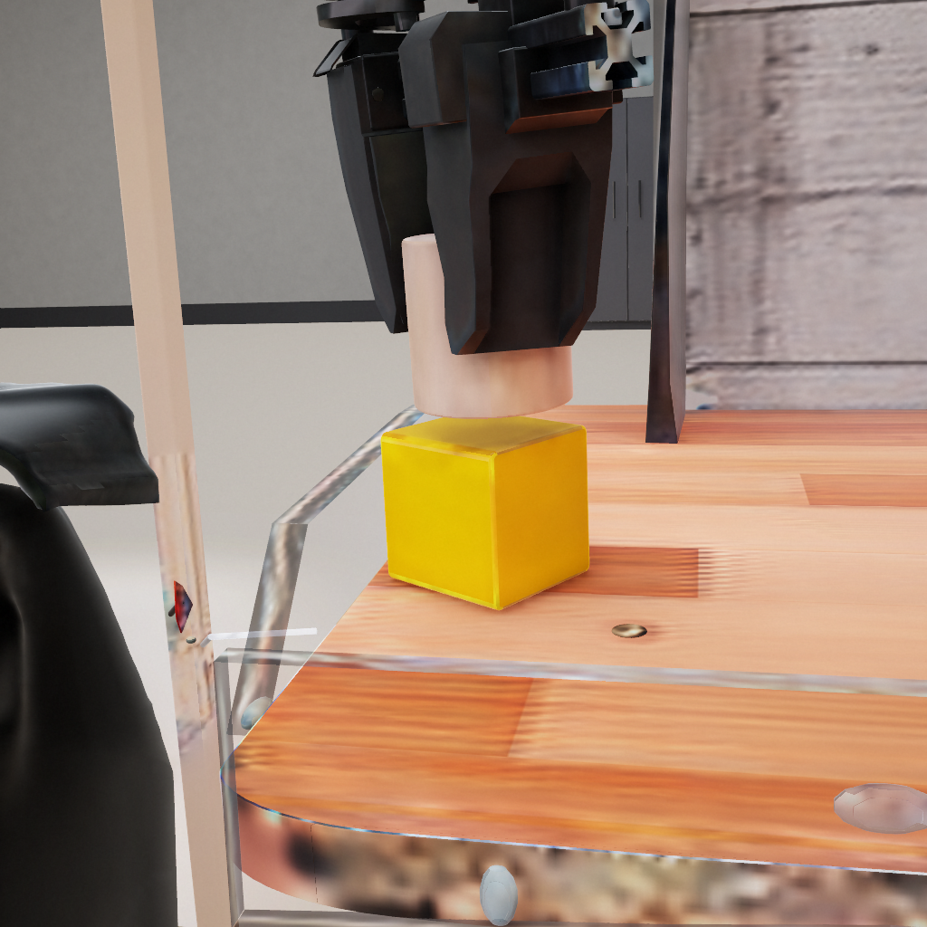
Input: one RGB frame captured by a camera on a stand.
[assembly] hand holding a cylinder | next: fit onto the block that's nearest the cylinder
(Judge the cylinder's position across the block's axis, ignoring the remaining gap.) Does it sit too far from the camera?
No.
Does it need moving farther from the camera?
Yes.
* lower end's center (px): (493, 401)
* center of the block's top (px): (483, 428)
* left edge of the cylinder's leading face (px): (414, 406)
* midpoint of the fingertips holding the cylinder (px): (483, 333)
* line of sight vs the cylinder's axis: 78°
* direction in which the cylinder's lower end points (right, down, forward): [0.06, 0.96, 0.27]
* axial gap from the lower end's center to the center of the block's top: 7.0 mm
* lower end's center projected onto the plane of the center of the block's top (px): (495, 438)
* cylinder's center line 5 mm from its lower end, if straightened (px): (492, 374)
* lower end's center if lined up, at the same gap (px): (481, 392)
